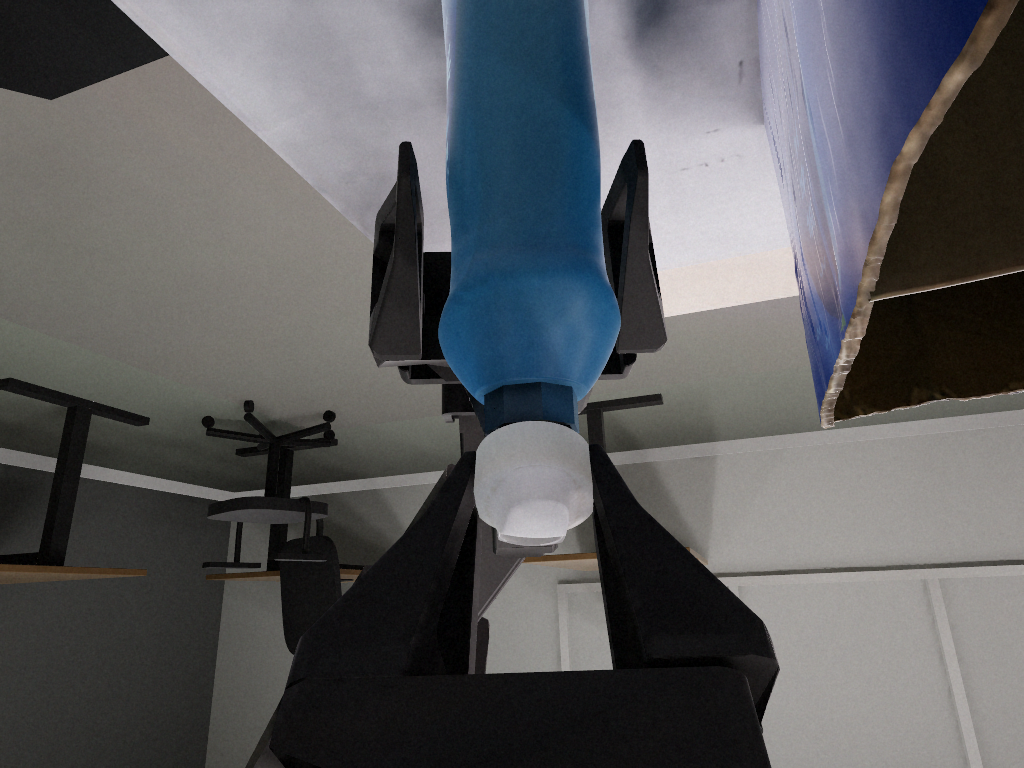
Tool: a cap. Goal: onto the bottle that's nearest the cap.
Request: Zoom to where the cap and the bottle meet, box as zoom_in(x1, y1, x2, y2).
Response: zoom_in(430, 390, 610, 570)
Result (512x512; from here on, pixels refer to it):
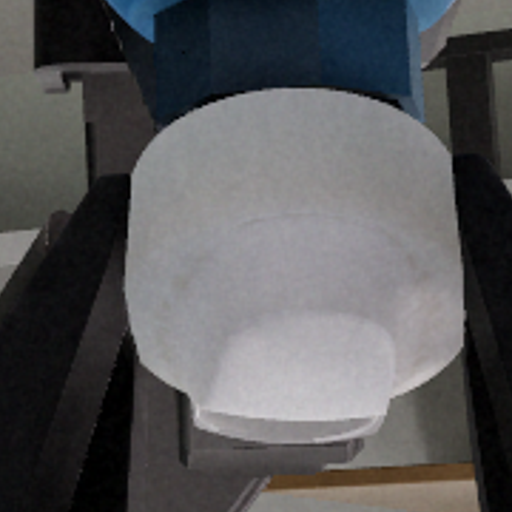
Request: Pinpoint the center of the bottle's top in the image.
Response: [291, 121]
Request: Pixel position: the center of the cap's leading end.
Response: [294, 197]
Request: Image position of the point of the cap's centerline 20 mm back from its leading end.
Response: [298, 377]
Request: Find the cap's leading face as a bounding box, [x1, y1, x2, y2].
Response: [129, 87, 458, 293]
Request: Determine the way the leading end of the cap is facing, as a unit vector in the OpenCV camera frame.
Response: [0.01, -0.71, 0.70]
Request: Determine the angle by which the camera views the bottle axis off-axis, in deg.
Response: 76°
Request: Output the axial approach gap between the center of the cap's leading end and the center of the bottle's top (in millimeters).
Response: 7.6 mm
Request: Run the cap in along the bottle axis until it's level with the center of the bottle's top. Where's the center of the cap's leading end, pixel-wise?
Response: [291, 120]
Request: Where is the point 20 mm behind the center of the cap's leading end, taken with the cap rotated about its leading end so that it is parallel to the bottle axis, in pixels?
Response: [304, 410]
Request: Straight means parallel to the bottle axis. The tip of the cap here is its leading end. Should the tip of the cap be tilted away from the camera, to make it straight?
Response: No
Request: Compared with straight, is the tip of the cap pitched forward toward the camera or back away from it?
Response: The tip is pitched back away from the camera.
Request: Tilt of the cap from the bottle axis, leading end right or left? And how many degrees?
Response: right, 1°
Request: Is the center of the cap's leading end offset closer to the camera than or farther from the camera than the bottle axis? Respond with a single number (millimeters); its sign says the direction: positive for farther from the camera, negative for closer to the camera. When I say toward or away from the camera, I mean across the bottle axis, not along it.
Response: -0.4
